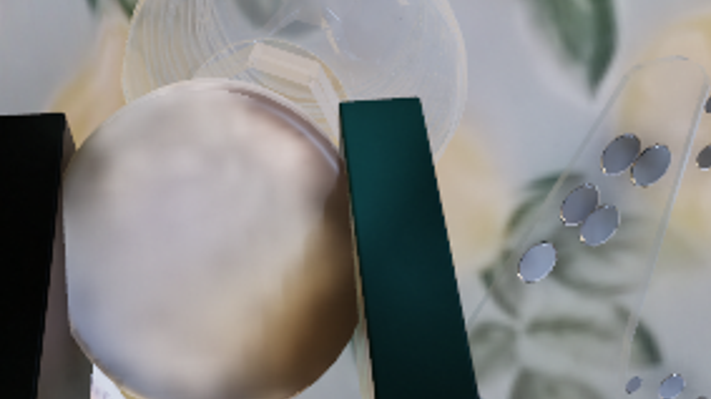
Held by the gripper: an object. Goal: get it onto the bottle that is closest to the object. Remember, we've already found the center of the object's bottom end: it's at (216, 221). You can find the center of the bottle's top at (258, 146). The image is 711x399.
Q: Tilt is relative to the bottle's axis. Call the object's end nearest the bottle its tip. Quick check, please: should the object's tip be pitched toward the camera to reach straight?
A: Yes

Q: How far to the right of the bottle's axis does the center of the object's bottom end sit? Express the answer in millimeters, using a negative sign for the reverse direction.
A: -1.7
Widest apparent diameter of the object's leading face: 295 px
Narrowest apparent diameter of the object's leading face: 280 px
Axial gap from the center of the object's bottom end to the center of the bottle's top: 29.2 mm
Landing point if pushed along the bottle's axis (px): (246, 142)
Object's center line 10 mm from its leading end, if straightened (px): (201, 259)
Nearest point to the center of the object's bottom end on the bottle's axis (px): (232, 226)
